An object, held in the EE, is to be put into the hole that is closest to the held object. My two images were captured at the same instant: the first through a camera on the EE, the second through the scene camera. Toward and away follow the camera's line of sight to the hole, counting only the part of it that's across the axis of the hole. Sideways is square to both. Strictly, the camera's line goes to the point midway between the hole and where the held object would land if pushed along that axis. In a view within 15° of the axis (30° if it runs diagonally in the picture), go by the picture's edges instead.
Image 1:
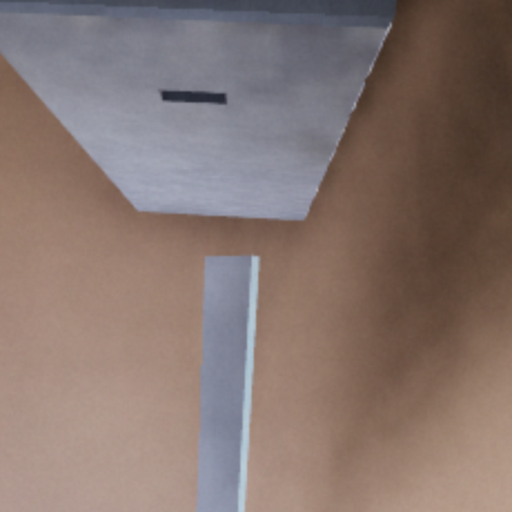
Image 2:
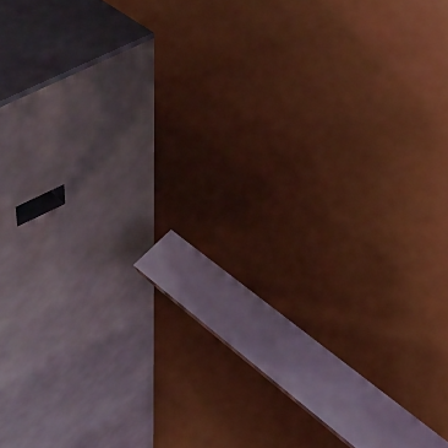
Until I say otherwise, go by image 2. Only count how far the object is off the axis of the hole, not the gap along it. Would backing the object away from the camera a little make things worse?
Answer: Yes
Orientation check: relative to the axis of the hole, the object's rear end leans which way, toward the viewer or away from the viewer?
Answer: Away
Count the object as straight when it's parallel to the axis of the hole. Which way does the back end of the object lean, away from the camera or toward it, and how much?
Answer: Away from the camera, 1.6 degrees.
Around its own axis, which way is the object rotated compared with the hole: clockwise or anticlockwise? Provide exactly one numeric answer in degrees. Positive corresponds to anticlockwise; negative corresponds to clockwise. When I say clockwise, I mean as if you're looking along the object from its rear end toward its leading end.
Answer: 24.8
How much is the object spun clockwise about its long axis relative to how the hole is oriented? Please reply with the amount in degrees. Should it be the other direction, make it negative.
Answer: -24.8
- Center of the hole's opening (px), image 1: (193, 97)
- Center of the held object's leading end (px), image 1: (231, 256)
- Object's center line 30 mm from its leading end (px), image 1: (220, 507)
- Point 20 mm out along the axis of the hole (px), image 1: (183, 295)
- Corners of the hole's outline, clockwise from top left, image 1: (158, 89), (225, 93), (227, 104), (162, 101)
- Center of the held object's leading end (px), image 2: (154, 251)
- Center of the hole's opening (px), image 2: (40, 205)
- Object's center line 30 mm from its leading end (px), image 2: (349, 406)
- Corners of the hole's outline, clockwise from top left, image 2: (15, 207), (64, 184), (65, 203), (17, 226)
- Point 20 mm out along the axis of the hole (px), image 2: (140, 292)
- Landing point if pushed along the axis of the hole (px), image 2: (76, 187)
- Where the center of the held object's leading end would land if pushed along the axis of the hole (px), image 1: (242, 98)
